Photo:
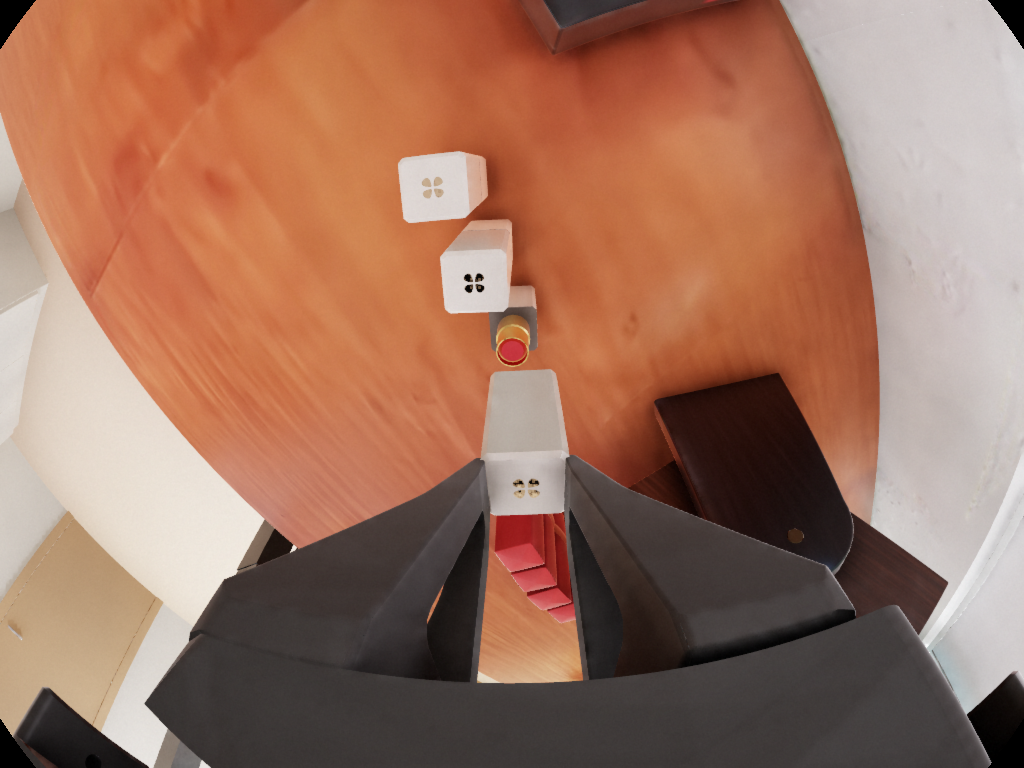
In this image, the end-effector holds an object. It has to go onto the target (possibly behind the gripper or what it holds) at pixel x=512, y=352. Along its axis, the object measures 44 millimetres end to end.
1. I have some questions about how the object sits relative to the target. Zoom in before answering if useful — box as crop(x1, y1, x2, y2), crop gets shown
crop(380, 280, 620, 520)
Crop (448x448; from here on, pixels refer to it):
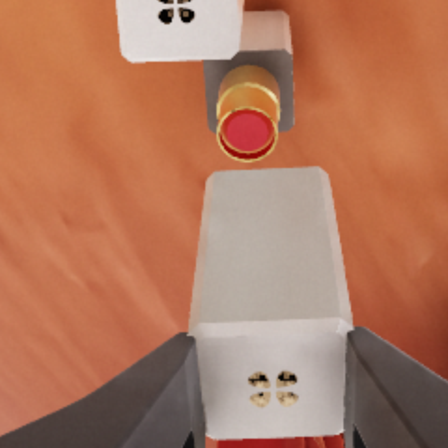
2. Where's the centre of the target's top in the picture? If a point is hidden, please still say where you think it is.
(247, 134)
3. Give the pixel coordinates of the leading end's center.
(269, 222)
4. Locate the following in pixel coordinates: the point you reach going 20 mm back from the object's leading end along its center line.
(271, 286)
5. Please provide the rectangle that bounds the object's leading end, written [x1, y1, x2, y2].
[205, 166, 329, 273]
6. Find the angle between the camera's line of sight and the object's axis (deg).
31
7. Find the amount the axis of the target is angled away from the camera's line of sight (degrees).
25
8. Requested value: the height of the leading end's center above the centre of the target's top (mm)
32.3
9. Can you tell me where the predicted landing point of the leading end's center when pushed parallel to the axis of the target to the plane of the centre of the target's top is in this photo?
(268, 143)
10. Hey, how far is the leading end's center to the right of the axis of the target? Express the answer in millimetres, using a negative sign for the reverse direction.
+4.7
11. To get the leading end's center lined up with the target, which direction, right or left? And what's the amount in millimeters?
4.7 mm left
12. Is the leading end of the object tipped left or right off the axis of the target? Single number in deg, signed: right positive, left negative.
0
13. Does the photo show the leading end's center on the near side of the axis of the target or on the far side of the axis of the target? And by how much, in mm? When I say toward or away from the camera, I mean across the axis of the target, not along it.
1.9 mm to the far side
